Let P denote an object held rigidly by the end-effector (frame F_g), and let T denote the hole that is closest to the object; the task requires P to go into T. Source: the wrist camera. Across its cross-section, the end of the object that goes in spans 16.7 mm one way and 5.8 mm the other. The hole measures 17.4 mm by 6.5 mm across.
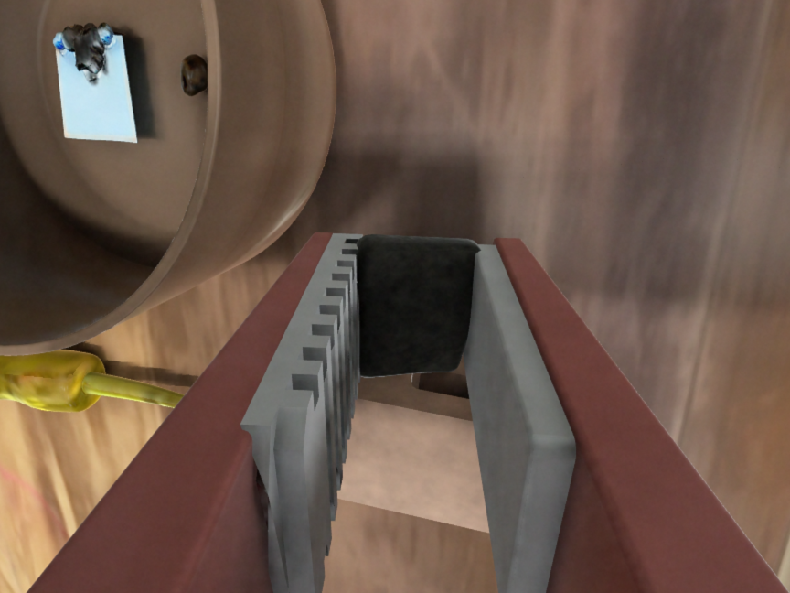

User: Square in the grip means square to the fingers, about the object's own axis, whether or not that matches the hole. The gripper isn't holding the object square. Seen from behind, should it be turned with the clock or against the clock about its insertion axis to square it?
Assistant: It should be turned with the clock.

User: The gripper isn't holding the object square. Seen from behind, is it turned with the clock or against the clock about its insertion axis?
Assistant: It's turned against the clock.

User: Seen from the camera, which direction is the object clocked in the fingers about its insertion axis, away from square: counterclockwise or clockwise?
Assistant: counterclockwise

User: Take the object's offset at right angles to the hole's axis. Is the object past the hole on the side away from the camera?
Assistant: No

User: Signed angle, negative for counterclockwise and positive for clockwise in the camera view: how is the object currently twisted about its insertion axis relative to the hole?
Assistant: -20°

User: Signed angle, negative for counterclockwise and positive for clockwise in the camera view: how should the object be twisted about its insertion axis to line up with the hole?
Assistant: 20°

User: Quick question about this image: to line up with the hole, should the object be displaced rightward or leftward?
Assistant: It should be displaced rightward.
